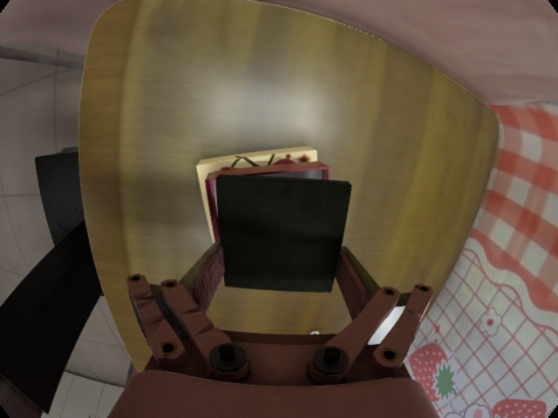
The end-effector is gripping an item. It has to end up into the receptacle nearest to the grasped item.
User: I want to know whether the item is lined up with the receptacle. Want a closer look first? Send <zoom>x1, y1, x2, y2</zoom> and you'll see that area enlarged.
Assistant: <zoom>170, 110, 390, 330</zoom>
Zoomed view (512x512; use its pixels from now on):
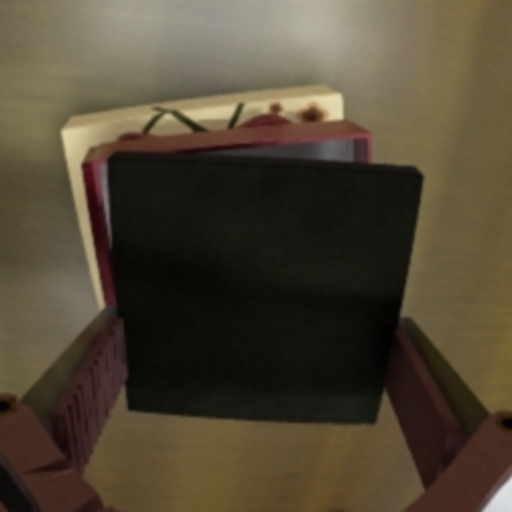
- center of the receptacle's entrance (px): (245, 277)
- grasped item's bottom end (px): (258, 296)
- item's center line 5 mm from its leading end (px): (258, 305)
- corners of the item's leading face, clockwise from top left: (114, 149), (417, 165), (373, 409), (132, 395)
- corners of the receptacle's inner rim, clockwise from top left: (96, 164), (368, 136), (360, 362), (139, 396)
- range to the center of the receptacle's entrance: 16.9 cm
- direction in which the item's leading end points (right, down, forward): [0.04, -0.39, 0.92]
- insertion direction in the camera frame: [-0.18, -0.38, 0.91]
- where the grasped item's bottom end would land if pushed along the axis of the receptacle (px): (247, 267)
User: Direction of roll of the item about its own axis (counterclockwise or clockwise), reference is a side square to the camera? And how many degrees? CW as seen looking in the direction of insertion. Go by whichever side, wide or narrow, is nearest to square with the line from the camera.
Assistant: 0 degrees
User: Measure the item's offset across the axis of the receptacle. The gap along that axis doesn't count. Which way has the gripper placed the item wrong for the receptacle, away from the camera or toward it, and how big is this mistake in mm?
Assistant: Toward the camera, 3.1 mm.
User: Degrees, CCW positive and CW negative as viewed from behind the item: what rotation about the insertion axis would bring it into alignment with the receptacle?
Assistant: 6°
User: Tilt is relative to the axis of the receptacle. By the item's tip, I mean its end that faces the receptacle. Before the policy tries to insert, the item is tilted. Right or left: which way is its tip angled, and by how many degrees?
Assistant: Right, 12 degrees
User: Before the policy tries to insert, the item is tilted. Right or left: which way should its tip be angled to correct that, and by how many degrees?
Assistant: Left, 12 degrees
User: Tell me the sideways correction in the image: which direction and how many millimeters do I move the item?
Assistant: Left, 1.7 mm
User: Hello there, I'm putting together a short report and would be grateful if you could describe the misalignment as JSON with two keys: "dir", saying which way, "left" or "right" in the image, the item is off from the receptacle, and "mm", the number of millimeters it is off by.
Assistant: {"dir": "right", "mm": 1.7}
